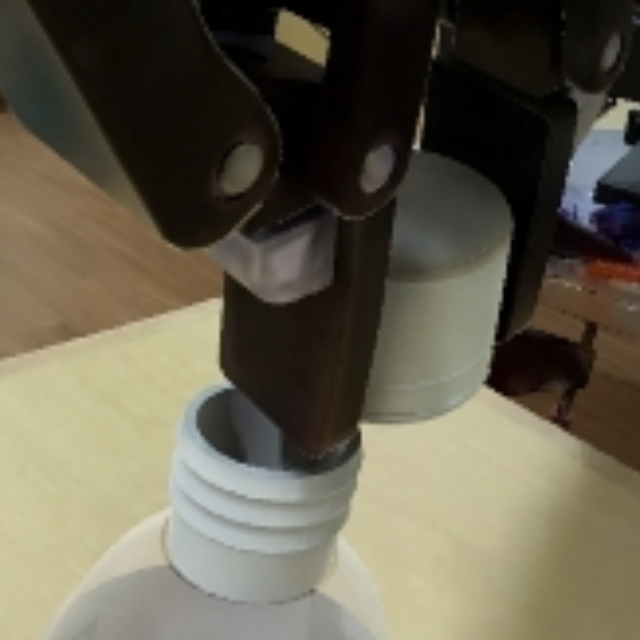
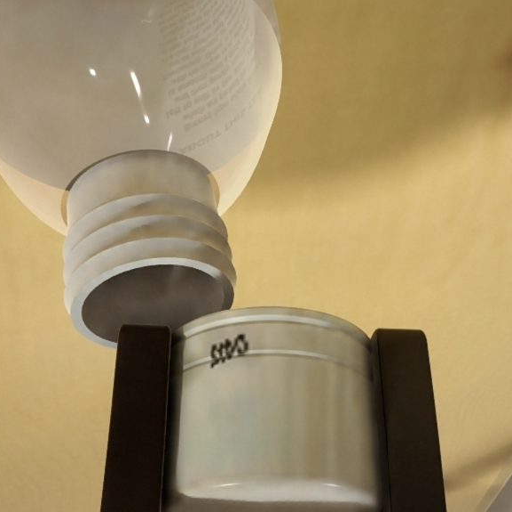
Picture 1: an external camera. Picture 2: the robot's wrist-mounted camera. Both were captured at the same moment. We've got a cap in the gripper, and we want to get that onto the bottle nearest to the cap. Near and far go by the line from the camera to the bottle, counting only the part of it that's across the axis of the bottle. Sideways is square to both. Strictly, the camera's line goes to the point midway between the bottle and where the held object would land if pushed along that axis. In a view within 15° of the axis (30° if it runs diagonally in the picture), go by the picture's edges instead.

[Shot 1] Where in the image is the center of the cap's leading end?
[380, 346]
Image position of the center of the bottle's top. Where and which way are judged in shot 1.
[273, 424]
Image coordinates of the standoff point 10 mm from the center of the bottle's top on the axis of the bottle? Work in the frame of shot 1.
[283, 360]
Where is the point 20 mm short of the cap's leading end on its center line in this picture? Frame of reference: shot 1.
[395, 224]
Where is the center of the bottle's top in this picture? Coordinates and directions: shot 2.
[154, 307]
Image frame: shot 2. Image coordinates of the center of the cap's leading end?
[268, 353]
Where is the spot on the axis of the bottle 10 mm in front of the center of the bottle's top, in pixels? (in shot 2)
[161, 365]
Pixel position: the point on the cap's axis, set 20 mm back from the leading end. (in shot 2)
[269, 490]
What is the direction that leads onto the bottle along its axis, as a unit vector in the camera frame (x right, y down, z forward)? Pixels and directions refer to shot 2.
[-0.21, -0.72, 0.66]
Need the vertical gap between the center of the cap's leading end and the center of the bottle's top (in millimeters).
9 mm
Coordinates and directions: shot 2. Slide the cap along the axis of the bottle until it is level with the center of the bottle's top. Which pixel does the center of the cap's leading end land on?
[257, 304]
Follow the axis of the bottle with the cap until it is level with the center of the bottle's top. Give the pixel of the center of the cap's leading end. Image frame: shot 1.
[369, 402]
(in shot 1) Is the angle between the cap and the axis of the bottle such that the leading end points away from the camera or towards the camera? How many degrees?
away, 12°
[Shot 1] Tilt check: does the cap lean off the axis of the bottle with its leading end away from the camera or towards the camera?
away
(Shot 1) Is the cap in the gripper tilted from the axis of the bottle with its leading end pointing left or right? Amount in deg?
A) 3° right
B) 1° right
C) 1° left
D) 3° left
A
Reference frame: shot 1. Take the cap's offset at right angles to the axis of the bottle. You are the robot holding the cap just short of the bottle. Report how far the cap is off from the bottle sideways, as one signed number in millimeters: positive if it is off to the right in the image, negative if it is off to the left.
+13 mm
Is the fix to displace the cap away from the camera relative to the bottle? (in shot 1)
No
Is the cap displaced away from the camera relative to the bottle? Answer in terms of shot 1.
Yes
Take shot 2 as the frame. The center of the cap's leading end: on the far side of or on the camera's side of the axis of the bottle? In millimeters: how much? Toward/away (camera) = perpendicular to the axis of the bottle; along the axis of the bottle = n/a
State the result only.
far side, 5 mm
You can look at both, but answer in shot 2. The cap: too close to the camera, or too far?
Too far
